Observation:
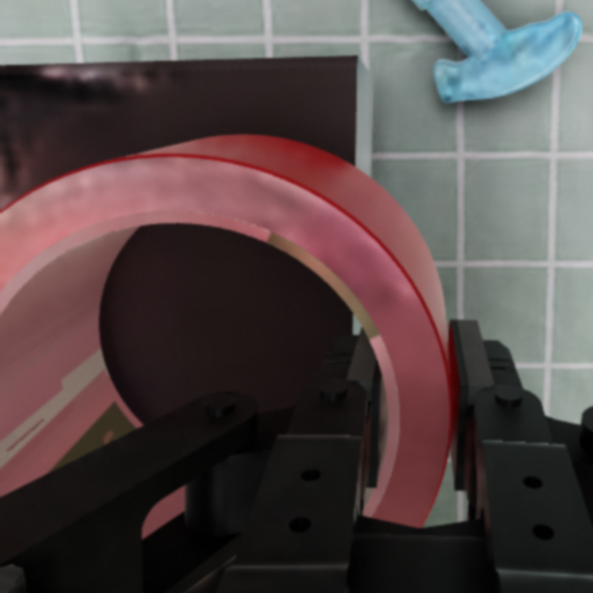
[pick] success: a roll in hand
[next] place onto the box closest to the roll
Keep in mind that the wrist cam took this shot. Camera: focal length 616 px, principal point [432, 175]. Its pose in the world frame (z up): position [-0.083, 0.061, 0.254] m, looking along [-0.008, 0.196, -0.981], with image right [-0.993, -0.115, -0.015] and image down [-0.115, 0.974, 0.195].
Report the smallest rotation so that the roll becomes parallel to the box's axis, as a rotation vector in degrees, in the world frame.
[-2, 2, 0]
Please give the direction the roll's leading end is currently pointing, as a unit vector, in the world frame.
[0.04, 0.04, -1.00]
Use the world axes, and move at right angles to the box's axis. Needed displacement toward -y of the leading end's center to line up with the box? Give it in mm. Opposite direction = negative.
12.2
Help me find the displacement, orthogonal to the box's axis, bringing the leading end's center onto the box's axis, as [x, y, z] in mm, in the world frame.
[23.0, -12.2, 0.0]
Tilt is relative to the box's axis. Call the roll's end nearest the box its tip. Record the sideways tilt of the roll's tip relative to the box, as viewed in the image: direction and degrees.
Left, 2°
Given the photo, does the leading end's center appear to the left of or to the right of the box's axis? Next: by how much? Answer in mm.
Right, 21.4 mm
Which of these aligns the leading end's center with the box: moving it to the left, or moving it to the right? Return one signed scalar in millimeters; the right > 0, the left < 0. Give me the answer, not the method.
-21.4
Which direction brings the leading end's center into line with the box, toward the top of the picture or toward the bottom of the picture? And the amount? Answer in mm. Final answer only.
Up, 14.7 mm
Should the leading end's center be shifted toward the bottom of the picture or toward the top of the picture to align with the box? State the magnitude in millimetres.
Up, 14.7 mm
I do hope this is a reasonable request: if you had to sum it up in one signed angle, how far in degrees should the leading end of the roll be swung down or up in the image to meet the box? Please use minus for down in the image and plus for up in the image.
+2°
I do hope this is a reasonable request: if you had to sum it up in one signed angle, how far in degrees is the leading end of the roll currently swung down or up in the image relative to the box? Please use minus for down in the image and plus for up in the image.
-2°
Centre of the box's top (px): [173, 272]
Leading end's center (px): [250, 331]
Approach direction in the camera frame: [0.02, -0.20, 0.98]
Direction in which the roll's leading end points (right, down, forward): [-0.03, -0.16, 0.99]
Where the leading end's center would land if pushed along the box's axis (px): [255, 323]
